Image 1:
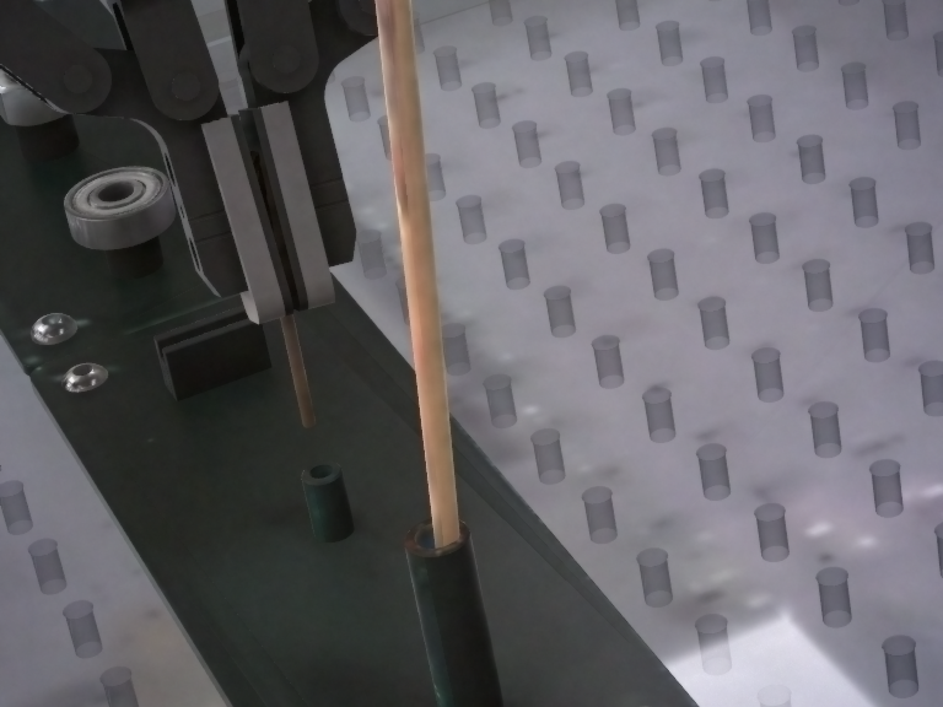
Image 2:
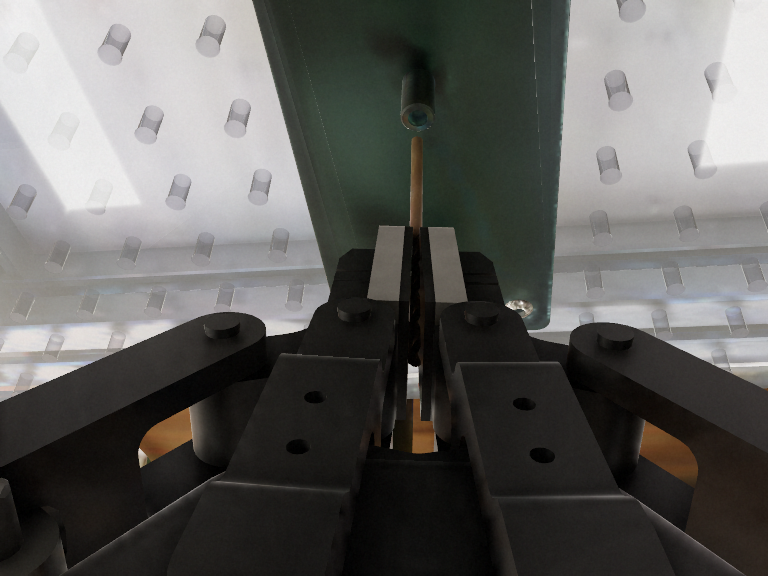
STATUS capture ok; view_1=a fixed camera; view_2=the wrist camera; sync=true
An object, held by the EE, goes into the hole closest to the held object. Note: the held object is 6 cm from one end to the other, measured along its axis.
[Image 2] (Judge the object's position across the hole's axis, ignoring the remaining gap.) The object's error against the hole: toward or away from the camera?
Toward

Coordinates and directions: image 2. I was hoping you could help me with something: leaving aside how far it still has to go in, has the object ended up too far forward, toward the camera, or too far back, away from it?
forward
